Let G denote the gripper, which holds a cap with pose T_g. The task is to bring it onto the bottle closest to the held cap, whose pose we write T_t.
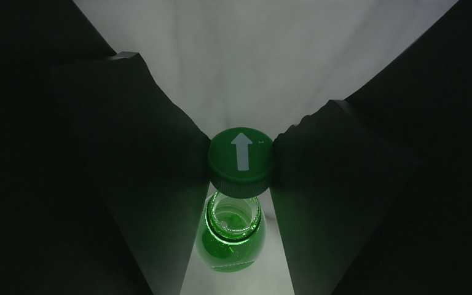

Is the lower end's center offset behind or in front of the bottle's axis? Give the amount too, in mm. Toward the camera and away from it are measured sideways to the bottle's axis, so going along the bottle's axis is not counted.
behind, 11.8 mm
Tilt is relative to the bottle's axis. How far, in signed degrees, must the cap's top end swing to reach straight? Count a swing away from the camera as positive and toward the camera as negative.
-8.2°
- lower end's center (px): x=241, y=168
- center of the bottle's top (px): x=235, y=206
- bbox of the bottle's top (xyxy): [210, 182, 260, 232]
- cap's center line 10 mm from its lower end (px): x=242, y=154
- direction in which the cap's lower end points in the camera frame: [-0.01, 0.66, 0.75]
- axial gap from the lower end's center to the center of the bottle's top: 19.1 mm
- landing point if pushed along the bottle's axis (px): x=237, y=183
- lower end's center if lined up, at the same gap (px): x=239, y=194
